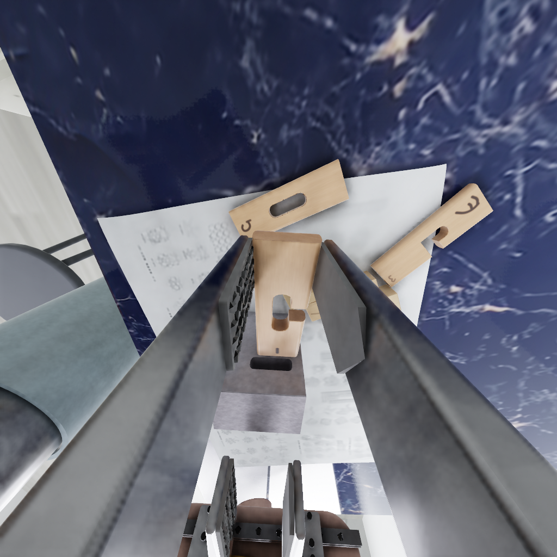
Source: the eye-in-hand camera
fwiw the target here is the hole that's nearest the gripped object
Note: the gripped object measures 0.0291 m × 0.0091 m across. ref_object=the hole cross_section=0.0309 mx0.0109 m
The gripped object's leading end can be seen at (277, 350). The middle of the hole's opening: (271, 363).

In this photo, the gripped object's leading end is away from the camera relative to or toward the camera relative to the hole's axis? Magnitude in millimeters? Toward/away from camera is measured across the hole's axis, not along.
2 mm away

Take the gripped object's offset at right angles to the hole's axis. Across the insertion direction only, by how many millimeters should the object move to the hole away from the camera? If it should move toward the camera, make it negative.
-2 mm

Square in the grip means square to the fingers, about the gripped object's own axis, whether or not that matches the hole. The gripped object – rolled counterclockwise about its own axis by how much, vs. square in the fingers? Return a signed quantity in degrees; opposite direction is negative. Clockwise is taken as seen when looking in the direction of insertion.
-1.0

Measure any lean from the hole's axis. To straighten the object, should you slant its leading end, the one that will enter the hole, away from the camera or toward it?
toward

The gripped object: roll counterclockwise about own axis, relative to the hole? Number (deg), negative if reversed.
0.7

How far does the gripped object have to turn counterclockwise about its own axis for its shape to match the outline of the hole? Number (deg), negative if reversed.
-0.7

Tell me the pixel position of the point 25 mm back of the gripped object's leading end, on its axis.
(279, 329)

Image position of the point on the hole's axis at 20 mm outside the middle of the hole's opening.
(272, 342)

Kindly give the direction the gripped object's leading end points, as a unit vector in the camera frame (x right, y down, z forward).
[-0.05, 0.77, 0.63]

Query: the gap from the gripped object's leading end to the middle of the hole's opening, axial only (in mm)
11

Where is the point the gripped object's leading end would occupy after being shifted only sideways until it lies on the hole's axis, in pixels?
(271, 352)

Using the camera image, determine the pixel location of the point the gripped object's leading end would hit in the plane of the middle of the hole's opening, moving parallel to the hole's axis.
(276, 362)
